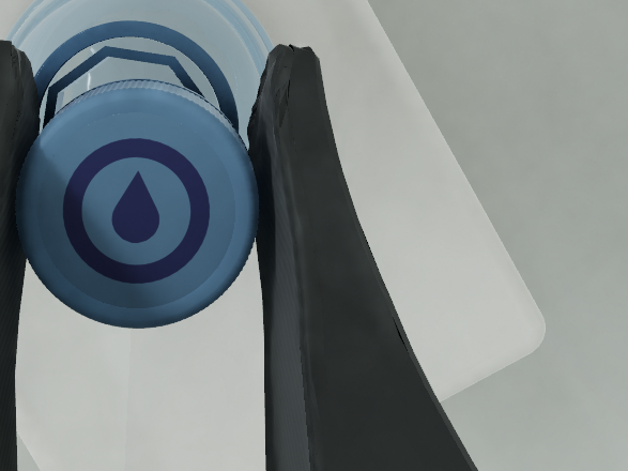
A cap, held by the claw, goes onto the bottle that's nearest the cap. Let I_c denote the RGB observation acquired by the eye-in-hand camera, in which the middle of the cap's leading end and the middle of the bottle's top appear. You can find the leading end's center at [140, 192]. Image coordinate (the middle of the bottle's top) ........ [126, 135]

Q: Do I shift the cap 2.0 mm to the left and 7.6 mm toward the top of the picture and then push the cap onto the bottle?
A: No. Swing the cap's rear end 3° toward the top of the picture, pivoting on its leading end. Then make that move, and slide it straight on.
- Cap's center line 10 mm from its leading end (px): [137, 206]
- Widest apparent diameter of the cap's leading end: 230 px
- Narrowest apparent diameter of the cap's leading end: 225 px
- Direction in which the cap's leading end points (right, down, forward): [0.04, -0.09, 1.00]
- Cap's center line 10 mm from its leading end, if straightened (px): [138, 202]
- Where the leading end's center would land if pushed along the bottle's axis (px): [140, 189]
